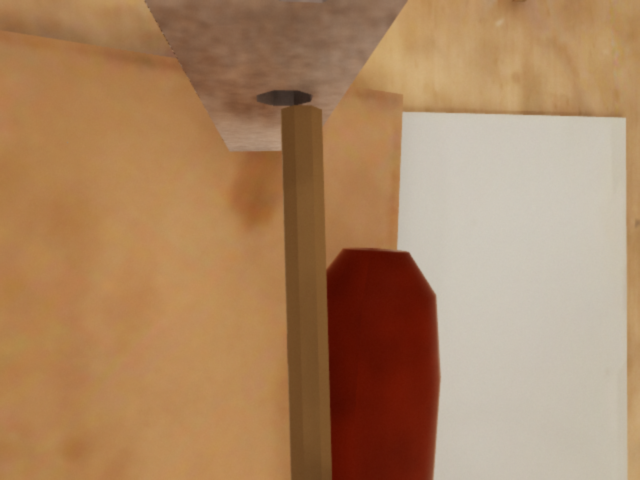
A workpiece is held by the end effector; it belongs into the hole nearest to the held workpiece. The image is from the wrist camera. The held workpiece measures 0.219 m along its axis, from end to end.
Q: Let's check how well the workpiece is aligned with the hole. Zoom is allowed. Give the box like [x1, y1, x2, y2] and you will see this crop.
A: [220, 70, 400, 250]
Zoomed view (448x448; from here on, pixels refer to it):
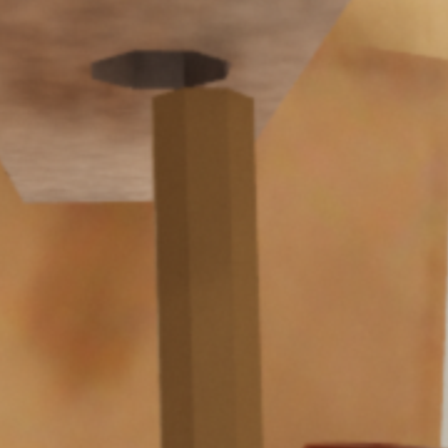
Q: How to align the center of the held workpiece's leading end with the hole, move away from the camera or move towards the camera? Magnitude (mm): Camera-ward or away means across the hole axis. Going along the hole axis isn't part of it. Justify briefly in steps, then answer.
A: Leading end at (201, 104), hole at (160, 71)
Gap along the axis ≈ 3.9 mm
Pushed straight in, it lands at (199, 57)
Its miss has a component of 13.2 px towards the camera
Scale that way ≈ 3.25 px/mm
Offset = 13.2 / 3.25 = 4.1 mm
Final answer: 4.1 mm away
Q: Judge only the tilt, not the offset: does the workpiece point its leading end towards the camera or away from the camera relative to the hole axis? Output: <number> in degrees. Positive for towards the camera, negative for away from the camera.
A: -4
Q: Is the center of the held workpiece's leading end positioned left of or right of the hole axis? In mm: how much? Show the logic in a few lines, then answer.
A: Leading end at (201, 104), hole at (160, 71)
Gap along the axis ≈ 3.9 mm
Pushed straight in, it lands at (199, 57)
Its miss has a component of 39.5 px right
Scale that way ≈ 11.52 px/mm
Offset = 39.5 / 11.52 = 3.4 mm
Final answer: 3.4 mm right
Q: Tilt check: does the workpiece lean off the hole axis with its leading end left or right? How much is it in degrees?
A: 1 deg right
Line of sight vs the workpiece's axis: 73 deg
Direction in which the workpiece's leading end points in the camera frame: [-0.03, -1.00, 0.00]
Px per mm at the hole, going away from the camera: 3.1
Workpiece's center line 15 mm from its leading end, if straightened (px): (207, 281)
